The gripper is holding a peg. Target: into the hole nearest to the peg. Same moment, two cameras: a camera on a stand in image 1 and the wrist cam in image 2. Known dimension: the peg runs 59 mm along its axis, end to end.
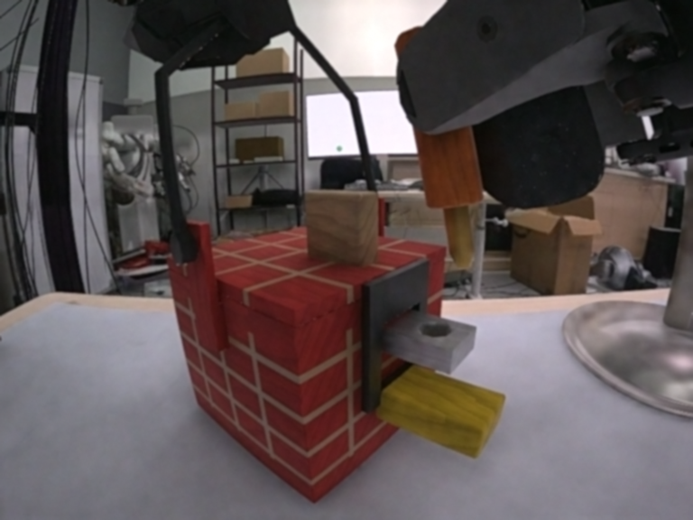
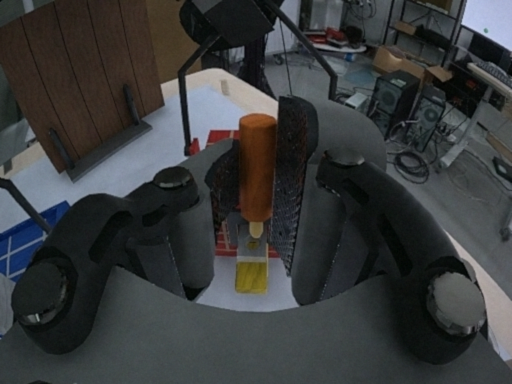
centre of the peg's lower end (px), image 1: (464, 267)
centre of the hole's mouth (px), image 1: (434, 329)
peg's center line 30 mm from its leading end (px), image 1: (445, 143)
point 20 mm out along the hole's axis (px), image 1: (439, 254)
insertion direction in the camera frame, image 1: [0.02, 0.97, 0.26]
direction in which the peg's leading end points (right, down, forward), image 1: [0.17, 0.98, 0.14]
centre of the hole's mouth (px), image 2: (252, 242)
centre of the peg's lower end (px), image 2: (256, 235)
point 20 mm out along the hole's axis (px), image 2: (252, 222)
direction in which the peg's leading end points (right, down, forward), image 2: [-0.01, 0.78, 0.62]
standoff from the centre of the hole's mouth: 17.3 mm
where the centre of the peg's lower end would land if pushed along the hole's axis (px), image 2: (255, 251)
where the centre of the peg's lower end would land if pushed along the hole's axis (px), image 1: (457, 331)
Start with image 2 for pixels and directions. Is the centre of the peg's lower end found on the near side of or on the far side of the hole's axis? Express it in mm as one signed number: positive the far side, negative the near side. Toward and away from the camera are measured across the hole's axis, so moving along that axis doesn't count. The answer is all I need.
-5.9
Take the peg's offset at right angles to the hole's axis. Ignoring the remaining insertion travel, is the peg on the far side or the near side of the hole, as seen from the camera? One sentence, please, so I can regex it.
It is on the near side.
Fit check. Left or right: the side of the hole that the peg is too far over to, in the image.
Right
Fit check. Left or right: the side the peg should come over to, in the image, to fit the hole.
Left
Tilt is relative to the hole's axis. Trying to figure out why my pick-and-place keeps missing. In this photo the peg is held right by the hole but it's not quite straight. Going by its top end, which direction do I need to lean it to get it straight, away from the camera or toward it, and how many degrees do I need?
Toward the camera, 11°
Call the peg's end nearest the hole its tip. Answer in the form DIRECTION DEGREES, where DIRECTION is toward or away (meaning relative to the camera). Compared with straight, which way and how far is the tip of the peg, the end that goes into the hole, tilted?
toward 11
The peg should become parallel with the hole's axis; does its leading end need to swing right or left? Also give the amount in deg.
0°
